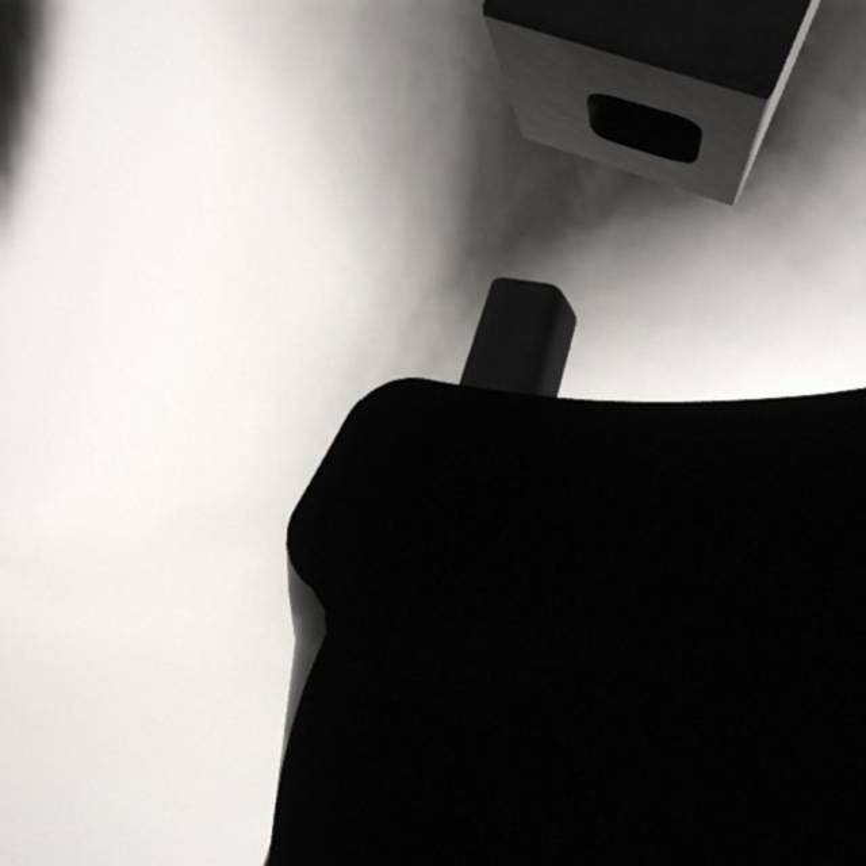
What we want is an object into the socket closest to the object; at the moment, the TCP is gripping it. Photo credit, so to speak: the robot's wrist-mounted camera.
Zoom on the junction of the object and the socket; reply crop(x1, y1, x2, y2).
crop(300, 0, 760, 460)
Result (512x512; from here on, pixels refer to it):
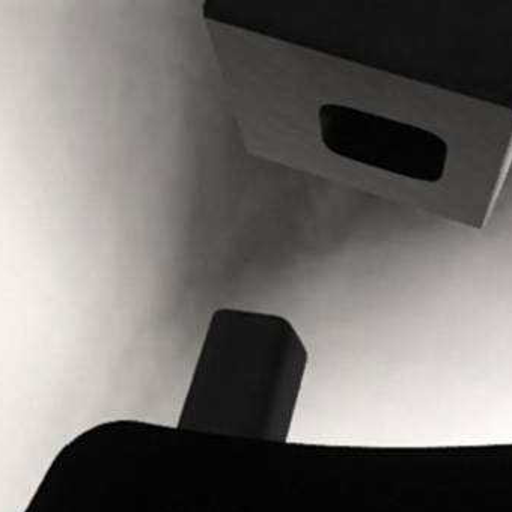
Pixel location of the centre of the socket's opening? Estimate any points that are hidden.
(381, 144)
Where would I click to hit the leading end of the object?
(264, 327)
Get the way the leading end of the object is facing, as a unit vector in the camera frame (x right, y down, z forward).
[0.29, -0.95, 0.11]
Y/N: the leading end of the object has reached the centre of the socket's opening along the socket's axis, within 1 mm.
no
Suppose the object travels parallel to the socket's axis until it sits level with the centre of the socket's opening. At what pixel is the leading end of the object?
(332, 163)
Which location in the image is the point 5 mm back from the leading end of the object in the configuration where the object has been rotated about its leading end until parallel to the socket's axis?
(244, 376)
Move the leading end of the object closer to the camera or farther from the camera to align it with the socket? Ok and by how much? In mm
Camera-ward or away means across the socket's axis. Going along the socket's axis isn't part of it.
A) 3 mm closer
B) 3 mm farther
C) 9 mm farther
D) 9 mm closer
D
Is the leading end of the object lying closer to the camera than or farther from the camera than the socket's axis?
farther
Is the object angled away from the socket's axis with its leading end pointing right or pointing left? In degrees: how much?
left, 6°
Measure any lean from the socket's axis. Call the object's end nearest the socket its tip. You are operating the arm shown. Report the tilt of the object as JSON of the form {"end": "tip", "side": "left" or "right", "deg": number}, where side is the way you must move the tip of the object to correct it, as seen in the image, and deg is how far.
{"end": "tip", "side": "right", "deg": 6}
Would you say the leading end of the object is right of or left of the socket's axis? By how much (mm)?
left, 3 mm
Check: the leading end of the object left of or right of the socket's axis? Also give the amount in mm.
left, 3 mm
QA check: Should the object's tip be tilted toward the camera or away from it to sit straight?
The tip should be tilted 8° toward the camera.
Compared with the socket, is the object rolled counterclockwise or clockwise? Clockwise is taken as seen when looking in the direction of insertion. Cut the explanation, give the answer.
counterclockwise
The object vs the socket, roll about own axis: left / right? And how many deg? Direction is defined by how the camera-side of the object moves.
left, 13°
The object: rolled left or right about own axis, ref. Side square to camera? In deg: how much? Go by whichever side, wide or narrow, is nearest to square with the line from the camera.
left, 22°
